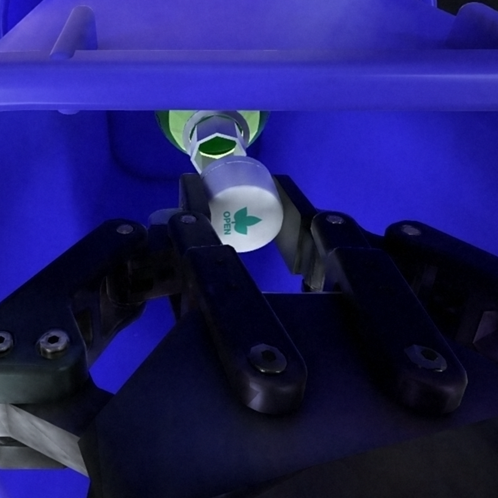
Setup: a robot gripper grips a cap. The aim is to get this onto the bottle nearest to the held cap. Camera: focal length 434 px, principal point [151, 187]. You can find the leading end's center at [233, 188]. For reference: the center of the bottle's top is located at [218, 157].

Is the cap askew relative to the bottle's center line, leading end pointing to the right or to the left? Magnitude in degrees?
left, 3°
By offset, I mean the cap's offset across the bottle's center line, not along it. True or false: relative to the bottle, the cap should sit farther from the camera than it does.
True
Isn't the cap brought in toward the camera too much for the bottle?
Yes
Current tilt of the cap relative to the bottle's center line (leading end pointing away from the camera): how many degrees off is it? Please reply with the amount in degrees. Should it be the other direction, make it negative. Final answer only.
0
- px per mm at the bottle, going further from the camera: 1.9
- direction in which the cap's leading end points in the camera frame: [0.02, -0.56, 0.83]
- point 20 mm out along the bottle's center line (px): [221, 182]
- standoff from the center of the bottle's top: 28.8 mm
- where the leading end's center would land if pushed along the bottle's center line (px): [227, 151]
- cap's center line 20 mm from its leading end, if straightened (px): [238, 221]
